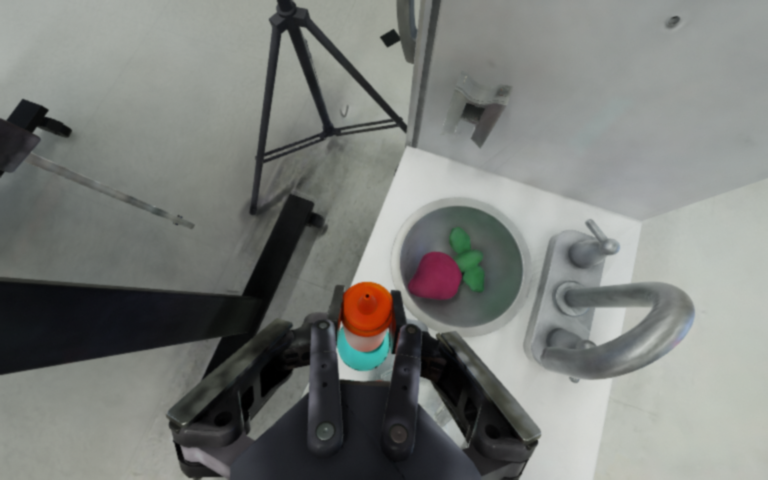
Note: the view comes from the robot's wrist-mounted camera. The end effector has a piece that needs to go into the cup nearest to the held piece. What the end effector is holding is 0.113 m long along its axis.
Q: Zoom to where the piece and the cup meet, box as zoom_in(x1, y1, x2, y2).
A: zoom_in(300, 280, 450, 430)
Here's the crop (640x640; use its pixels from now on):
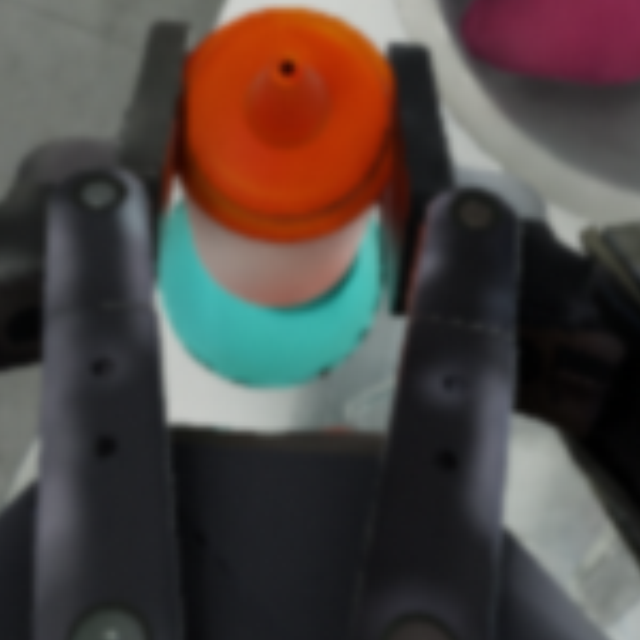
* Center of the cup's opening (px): (271, 267)
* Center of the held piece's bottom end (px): (277, 217)
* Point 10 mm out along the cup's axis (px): (267, 272)
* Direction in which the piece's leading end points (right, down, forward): [-0.07, 0.45, 0.89]
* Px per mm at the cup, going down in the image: 5.0
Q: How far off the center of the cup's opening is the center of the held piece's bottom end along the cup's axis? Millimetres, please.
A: Can't tell exactly when looking along the axis: probably 0 to 15 mm. A look from the side would settle it.
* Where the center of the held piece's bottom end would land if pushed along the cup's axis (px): (279, 215)
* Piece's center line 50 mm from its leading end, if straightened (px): (254, 239)
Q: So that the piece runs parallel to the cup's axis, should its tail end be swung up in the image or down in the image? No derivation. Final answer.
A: Down
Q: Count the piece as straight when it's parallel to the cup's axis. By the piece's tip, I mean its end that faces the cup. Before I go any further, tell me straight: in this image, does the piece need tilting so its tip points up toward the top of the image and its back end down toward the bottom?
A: Yes
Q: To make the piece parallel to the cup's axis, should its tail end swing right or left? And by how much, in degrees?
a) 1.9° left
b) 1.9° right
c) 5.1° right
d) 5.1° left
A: d
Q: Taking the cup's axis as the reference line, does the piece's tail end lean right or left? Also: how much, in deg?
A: Right, 5.1°
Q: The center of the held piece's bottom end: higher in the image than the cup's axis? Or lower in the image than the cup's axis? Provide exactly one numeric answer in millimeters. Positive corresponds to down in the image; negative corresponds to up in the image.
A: -10
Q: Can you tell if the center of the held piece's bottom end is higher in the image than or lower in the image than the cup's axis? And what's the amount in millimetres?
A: Higher, 10 mm
